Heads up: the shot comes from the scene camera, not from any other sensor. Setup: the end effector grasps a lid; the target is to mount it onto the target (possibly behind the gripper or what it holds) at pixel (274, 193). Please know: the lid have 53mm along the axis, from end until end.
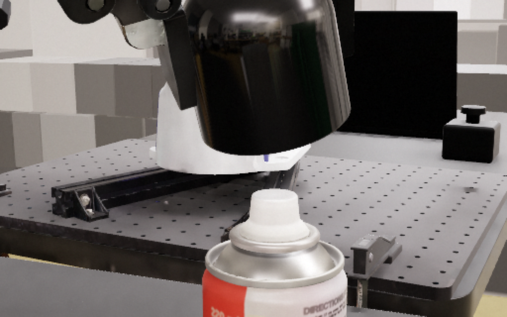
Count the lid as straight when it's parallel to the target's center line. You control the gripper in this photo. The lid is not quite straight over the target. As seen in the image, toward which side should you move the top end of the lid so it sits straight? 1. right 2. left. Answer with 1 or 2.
1

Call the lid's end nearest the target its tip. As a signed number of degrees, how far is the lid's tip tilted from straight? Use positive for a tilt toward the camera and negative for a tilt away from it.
-16°
